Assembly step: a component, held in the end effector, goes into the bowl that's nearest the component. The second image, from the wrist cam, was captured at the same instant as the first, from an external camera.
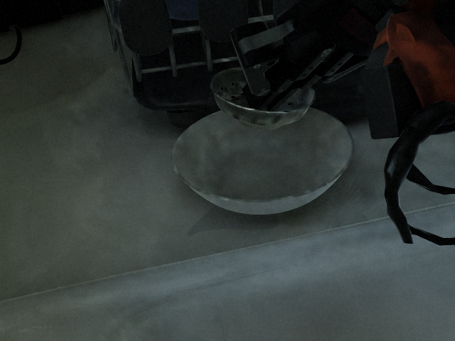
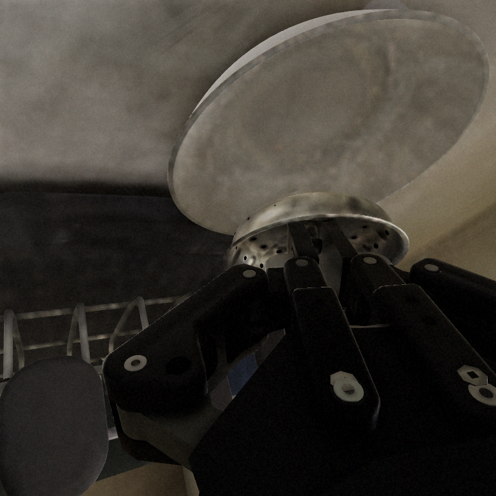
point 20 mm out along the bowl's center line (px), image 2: x=337, y=200
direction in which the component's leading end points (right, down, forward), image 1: [-0.11, 0.86, 0.50]
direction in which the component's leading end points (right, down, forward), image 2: [-0.04, -0.90, 0.44]
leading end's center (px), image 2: x=306, y=212
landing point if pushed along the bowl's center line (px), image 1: x=259, y=134
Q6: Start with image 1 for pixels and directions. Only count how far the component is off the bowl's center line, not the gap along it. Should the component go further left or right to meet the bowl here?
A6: right
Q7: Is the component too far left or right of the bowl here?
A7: left
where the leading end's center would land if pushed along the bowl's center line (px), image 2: x=297, y=187
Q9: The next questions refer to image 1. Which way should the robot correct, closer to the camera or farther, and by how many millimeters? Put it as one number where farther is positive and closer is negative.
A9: -19.6 mm
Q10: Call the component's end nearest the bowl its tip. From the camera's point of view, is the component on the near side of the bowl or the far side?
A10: The far side.
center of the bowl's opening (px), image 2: x=322, y=162
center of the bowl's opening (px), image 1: x=262, y=147
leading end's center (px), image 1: x=258, y=118
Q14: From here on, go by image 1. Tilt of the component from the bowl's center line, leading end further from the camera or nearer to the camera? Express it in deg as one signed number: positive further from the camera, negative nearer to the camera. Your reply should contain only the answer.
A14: -4
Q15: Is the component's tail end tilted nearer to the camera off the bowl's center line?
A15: no
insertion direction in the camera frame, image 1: [0.10, 0.82, 0.56]
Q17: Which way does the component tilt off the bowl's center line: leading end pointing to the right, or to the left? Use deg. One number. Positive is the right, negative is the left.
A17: -12
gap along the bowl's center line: 14.0 mm
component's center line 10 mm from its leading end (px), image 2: x=308, y=231
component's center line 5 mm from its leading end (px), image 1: x=259, y=112
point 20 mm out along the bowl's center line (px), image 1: x=260, y=124
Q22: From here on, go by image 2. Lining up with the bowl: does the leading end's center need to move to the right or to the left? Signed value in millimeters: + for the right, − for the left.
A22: 14.6
